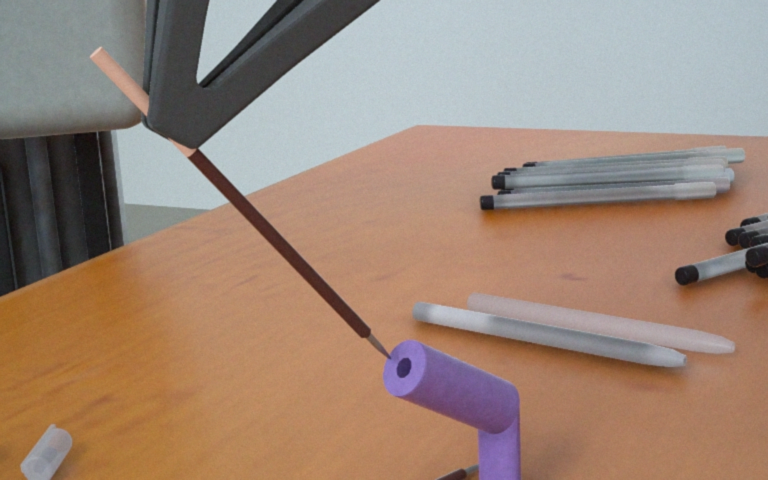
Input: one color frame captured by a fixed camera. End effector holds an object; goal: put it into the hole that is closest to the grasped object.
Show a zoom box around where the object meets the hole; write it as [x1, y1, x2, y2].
[330, 280, 430, 380]
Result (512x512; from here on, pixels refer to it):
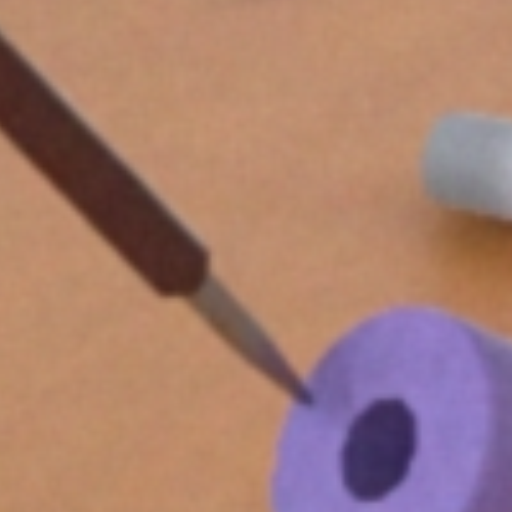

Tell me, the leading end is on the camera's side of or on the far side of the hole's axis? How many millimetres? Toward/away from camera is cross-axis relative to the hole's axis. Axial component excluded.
2 mm to the far side

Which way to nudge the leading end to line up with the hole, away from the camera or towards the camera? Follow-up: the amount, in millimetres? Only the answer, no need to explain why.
2 mm towards
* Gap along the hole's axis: 4 mm

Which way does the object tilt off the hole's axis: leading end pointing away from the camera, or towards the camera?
Towards

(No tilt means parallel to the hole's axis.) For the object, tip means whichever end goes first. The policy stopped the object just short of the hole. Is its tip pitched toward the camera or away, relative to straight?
Its tip is pitched toward the camera.
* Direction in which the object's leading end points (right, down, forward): [0.61, 0.67, 0.42]
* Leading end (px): (313,407)

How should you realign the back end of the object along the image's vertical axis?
Tilt it down
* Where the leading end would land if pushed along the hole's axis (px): (362,427)
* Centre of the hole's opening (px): (378,449)
